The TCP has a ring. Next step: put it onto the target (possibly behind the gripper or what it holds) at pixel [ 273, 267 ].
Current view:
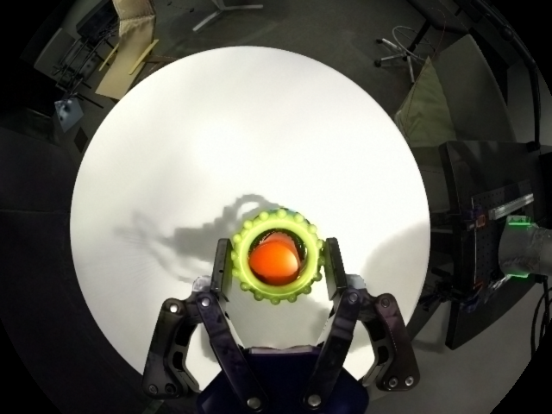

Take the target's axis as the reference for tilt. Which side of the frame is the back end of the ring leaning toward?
Right
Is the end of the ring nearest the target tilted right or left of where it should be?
left
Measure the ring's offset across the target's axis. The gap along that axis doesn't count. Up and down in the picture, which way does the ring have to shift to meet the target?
Down
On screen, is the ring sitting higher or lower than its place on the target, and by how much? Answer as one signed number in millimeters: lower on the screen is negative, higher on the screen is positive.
+9.5 mm
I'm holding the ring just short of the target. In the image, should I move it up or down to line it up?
down
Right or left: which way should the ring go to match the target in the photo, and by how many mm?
Left, 3.0 mm
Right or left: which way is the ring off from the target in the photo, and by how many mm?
Right, 3.0 mm
